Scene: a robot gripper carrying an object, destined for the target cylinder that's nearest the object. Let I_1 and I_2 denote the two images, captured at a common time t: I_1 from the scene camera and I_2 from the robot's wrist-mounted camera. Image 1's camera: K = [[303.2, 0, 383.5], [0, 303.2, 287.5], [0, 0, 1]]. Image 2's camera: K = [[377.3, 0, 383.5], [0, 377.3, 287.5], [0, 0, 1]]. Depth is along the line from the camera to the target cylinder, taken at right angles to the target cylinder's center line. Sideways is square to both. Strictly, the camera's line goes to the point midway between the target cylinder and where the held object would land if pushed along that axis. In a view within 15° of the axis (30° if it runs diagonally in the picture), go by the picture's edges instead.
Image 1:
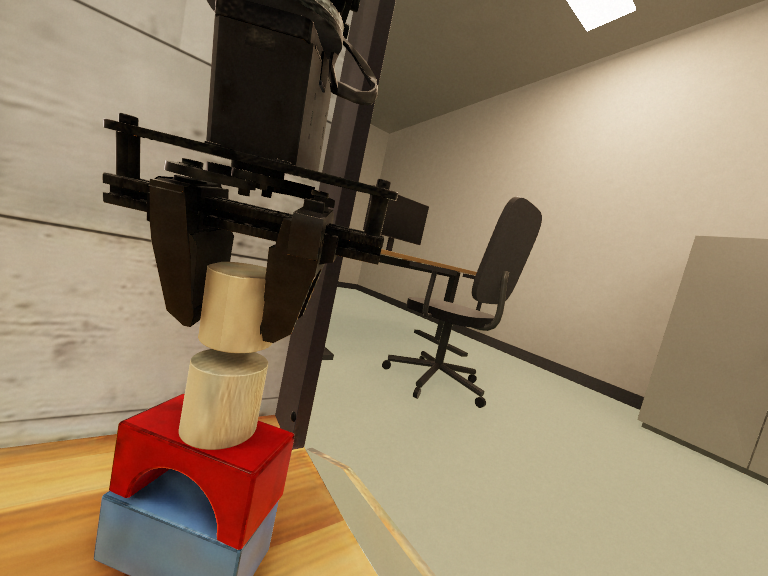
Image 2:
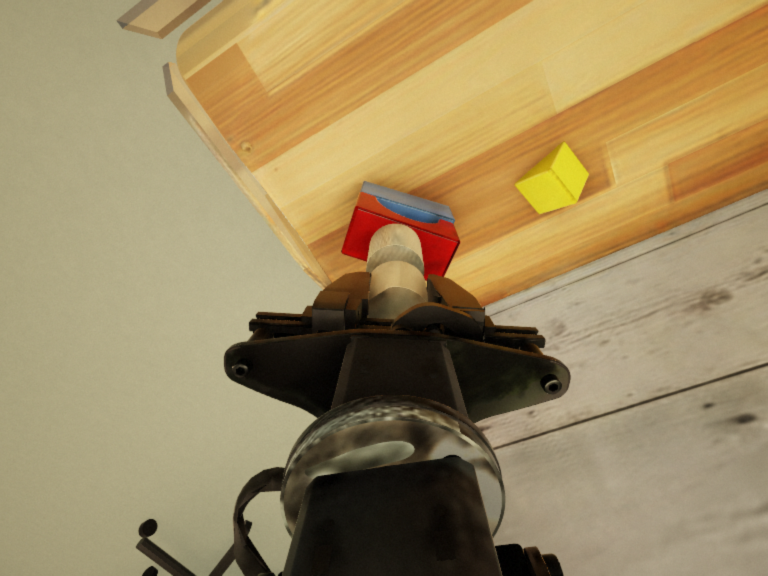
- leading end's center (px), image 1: (237, 338)
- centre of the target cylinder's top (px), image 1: (231, 359)
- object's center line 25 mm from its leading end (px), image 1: (246, 280)
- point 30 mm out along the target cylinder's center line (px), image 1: (244, 287)
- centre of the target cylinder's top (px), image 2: (395, 272)
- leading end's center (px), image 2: (396, 288)
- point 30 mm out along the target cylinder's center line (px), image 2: (395, 304)
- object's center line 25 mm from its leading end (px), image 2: (395, 313)
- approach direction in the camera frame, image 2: [0.03, -0.49, 0.87]
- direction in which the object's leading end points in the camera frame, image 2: [0.03, -0.41, 0.91]
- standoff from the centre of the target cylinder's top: 7.3 mm
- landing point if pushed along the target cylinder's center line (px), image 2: (396, 281)
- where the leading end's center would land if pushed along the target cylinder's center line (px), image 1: (234, 355)
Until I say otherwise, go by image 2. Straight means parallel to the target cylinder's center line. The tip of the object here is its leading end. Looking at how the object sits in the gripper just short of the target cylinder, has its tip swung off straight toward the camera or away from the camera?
Its tip has swung 5° away from the camera.
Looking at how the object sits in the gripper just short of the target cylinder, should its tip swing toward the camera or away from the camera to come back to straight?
Its tip should swing 5° toward the camera.
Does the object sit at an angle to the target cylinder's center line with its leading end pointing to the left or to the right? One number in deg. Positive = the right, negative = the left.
0
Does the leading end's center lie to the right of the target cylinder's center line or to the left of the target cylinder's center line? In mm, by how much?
right, 0.5 mm
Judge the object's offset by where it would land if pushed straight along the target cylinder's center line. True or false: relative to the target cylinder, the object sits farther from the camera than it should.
True
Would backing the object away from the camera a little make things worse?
Yes
